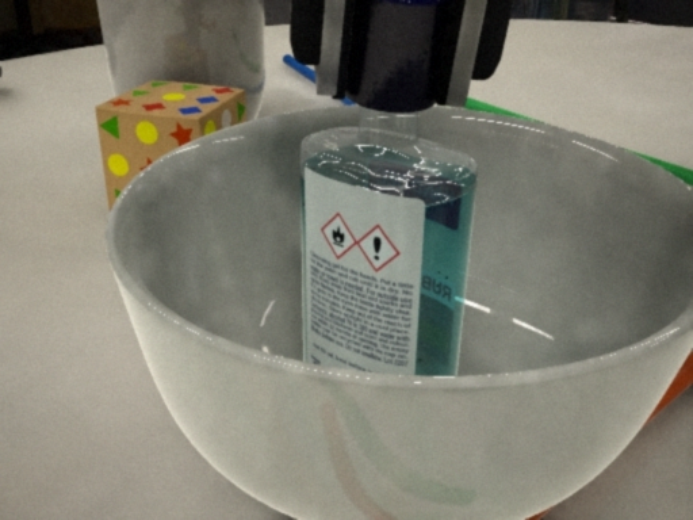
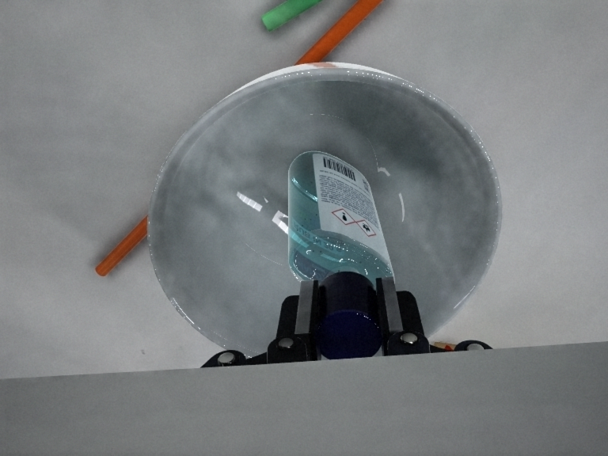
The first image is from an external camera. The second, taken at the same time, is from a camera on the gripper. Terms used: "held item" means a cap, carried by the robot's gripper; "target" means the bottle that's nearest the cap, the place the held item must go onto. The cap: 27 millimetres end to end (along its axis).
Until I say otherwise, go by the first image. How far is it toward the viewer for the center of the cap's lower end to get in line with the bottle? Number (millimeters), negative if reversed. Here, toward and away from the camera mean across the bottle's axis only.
-1.8
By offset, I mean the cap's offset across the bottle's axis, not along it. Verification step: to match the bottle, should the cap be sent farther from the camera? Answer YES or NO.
YES
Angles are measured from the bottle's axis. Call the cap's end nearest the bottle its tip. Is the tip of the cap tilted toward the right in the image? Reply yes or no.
no
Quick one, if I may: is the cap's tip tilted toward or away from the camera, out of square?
Away
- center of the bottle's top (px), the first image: (386, 137)
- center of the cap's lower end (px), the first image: (389, 94)
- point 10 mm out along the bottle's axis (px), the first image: (388, 99)
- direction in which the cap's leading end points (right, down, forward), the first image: [-0.08, 0.82, 0.56]
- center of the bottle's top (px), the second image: (343, 280)
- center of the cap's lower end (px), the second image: (346, 296)
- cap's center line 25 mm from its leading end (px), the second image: (348, 336)
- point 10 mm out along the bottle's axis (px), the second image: (346, 296)
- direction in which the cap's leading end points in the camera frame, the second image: [0.04, -0.47, 0.88]
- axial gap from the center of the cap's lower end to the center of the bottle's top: 11.9 mm
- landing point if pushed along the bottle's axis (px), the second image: (343, 277)
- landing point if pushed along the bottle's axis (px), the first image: (388, 139)
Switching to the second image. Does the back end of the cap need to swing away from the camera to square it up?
Yes
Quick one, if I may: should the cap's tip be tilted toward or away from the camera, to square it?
Toward
